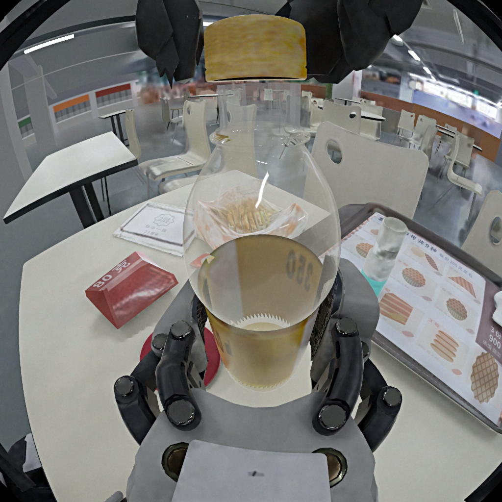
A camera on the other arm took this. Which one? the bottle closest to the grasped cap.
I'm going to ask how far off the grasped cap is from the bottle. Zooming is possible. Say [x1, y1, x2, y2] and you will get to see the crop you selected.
[150, 0, 320, 170]
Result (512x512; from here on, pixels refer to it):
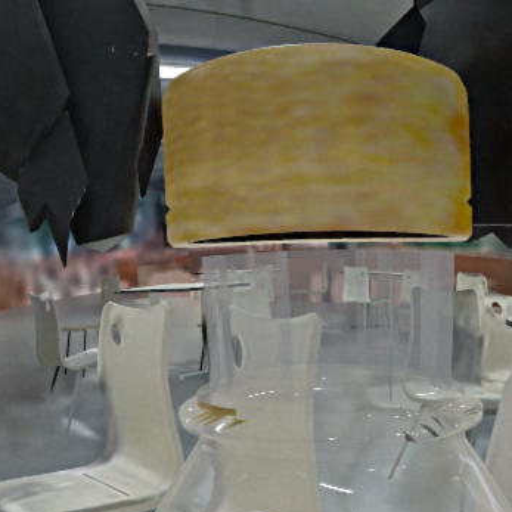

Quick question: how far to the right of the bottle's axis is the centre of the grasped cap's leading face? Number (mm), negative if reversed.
-1

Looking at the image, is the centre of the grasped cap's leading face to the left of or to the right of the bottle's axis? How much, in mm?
Left, 1 mm

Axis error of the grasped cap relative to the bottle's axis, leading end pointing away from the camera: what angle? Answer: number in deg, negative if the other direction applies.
-2

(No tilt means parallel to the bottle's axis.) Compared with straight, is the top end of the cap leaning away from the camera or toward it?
Away
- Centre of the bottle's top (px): [326, 248]
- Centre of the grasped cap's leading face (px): [319, 237]
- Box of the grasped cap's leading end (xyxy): [169, 230, 471, 248]
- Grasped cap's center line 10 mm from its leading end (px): [316, 144]
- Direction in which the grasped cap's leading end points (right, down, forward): [0.04, 0.77, 0.64]
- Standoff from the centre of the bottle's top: 1 mm
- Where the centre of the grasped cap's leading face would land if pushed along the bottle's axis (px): [320, 248]
